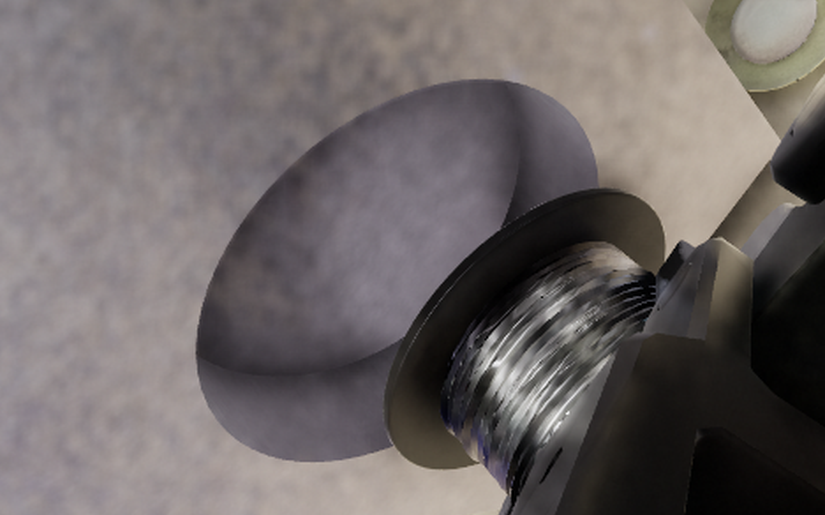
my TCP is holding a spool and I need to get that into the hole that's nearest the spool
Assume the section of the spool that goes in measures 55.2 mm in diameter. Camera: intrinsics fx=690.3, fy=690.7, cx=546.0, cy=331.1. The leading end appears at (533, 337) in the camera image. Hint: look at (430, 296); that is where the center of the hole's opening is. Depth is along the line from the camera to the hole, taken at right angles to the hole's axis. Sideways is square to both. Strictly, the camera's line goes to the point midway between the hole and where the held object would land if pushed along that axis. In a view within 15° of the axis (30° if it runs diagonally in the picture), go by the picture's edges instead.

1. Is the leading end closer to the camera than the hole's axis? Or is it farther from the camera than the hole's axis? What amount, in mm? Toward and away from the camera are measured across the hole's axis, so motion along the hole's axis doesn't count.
farther, 25 mm

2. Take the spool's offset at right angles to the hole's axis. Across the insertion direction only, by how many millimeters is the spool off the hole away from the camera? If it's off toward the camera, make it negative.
+25 mm

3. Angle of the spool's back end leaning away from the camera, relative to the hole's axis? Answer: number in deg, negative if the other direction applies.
0

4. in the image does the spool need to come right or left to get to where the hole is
left

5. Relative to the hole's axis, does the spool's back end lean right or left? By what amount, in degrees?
0°

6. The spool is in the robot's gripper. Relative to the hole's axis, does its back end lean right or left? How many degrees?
0°
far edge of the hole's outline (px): (510, 370)
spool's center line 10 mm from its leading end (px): (573, 377)
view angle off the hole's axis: 52°
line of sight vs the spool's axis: 61°
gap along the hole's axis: 1 mm
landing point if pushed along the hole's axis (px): (528, 332)
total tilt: 0°
